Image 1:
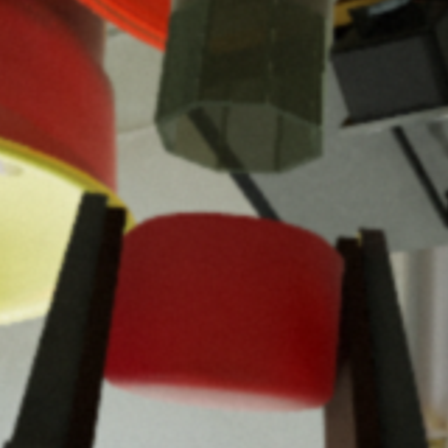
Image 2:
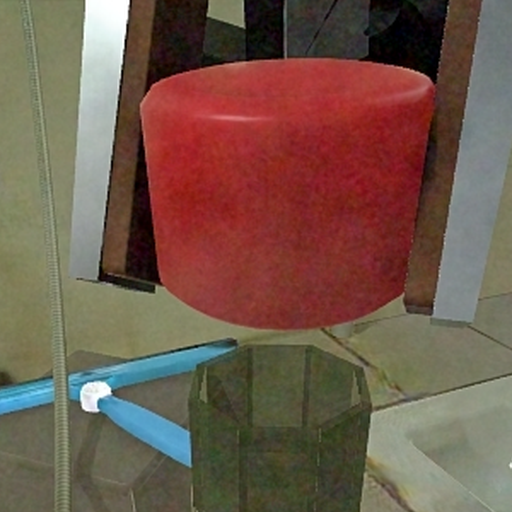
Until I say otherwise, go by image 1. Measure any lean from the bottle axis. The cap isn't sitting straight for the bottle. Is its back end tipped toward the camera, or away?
Away

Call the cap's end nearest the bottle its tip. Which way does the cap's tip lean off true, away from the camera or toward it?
Toward

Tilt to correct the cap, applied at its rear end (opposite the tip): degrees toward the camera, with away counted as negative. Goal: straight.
5°
